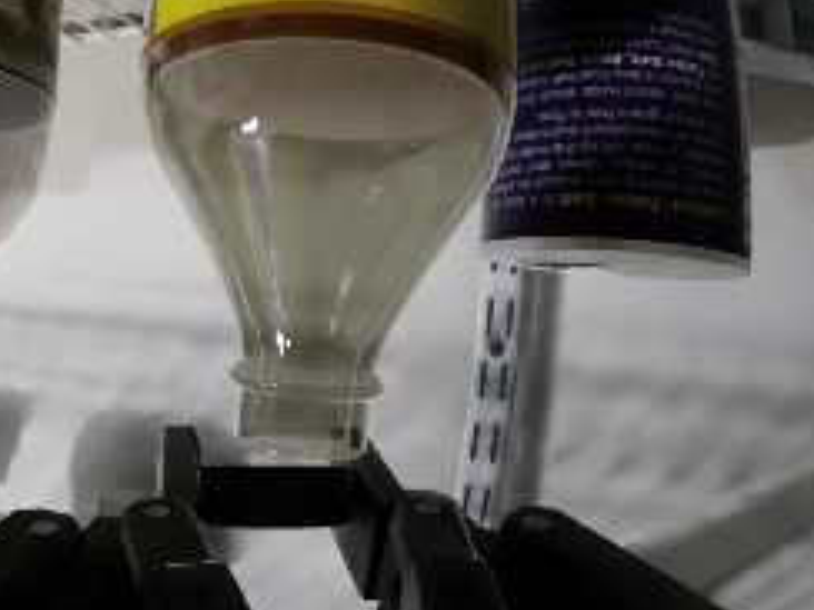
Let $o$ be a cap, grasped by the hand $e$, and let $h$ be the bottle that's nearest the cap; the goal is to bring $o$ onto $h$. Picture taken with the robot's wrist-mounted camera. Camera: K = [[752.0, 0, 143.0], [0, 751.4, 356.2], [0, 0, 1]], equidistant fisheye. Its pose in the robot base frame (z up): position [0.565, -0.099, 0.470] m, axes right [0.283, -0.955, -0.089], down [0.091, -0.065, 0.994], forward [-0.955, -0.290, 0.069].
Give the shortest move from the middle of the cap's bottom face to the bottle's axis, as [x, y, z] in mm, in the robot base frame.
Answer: [10.9, 1.5, 0.0]
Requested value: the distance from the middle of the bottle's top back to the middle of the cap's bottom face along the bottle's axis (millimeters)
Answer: 6.2 mm
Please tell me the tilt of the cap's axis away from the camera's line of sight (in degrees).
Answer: 89°
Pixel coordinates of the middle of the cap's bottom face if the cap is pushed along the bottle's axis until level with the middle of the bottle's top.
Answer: (279, 436)
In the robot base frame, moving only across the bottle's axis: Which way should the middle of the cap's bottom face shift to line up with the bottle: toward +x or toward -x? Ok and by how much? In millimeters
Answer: +x, 10.9 mm
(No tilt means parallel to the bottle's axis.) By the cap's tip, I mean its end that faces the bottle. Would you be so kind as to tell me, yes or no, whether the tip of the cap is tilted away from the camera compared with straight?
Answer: Yes
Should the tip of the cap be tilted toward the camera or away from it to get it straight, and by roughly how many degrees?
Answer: Toward the camera, 13°
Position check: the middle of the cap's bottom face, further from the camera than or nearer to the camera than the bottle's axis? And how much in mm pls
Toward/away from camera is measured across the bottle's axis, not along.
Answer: Hard to tell from this view: probably between 1.0 mm nearer and 14.0 mm further. A closer look or another angle would help.
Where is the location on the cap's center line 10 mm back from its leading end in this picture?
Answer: (275, 516)
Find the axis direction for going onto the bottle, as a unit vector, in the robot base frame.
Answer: [0.00, 0.00, -1.00]
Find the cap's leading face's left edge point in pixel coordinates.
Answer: (200, 466)
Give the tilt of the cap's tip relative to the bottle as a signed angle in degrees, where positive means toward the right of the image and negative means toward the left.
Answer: -7°
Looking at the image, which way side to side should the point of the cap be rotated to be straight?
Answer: Right
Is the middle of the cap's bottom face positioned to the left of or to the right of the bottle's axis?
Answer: left
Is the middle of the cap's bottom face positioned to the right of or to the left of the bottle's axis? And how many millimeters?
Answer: left, 3.9 mm
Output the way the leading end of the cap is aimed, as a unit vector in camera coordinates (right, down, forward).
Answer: [0.02, -0.99, 0.17]
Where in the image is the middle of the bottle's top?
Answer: (298, 447)
